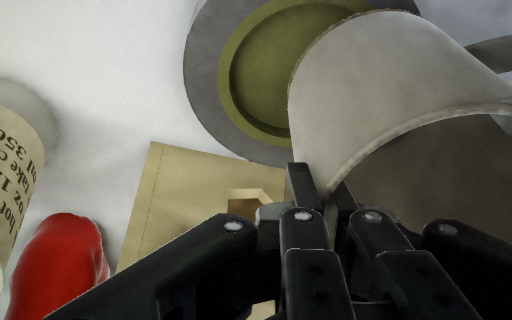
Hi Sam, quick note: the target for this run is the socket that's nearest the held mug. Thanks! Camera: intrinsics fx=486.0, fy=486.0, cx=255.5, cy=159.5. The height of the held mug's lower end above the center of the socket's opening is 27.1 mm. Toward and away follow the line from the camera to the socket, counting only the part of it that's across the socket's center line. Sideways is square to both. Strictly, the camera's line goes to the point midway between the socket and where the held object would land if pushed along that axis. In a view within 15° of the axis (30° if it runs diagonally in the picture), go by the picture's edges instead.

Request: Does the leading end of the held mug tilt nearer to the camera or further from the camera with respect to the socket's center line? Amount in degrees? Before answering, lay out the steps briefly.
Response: Leading end at [367, 89]
50 mm back along its center line: [395, 141]
If it were straight, that would be at [391, 150]
The difference has a component of 7.1 px nearer to the camera
At about 1.83 px/mm, that's 7.1 / 1.83 = 3.9 mm
Its rear end leans asin(3.9 / 50) = 4° that way, so its leading end points further from the camera
Final answer: 4° further
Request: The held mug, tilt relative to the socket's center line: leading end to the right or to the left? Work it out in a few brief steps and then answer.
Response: Leading end at [367, 89]
50 mm back along its center line: [395, 141]
If it were straight, that would be at [391, 150]
The difference has a component of 6.0 px to the right
At about 2.48 px/mm, that's 6.0 / 2.48 = 2.4 mm
Its rear end leans asin(2.4 / 50) = 3° that way, so its leading end points to the left
Final answer: Left
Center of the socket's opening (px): [304, 76]
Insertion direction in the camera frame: [-0.03, -0.63, 0.78]
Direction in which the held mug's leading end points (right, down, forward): [-0.05, -0.55, 0.83]
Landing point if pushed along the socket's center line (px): [357, 63]
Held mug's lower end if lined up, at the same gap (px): [310, 102]
